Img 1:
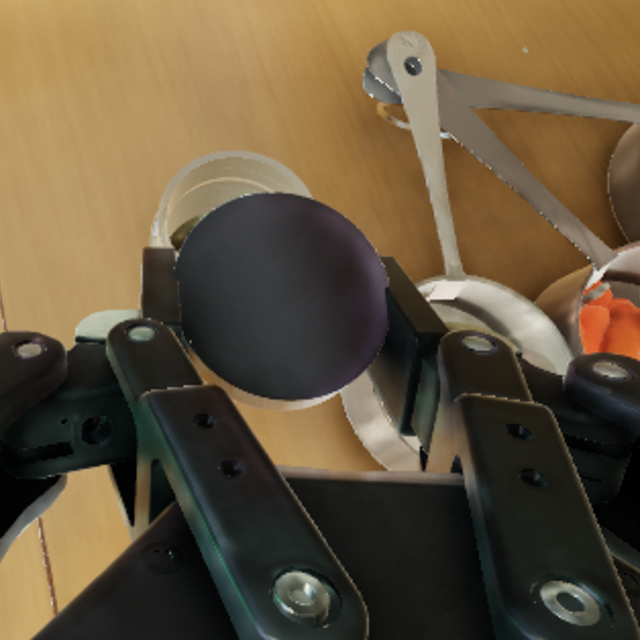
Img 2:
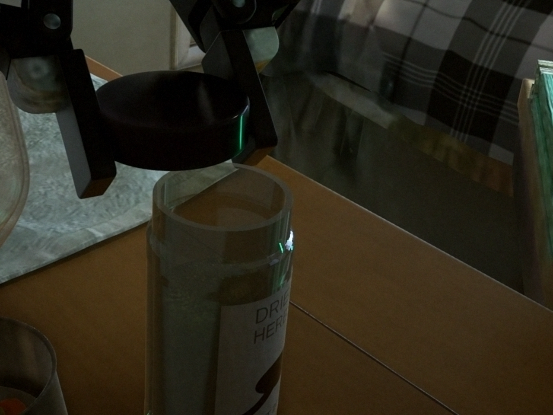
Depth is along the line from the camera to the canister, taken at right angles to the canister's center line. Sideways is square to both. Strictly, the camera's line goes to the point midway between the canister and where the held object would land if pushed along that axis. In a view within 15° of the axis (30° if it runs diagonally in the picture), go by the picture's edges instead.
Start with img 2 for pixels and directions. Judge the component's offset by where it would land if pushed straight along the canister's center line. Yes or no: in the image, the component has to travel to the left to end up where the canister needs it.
No
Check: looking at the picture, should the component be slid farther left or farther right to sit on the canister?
Farther right
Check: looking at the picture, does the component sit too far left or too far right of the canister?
Too far left
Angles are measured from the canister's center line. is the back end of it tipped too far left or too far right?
left
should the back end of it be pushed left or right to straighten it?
right
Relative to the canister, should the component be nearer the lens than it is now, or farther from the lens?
Nearer
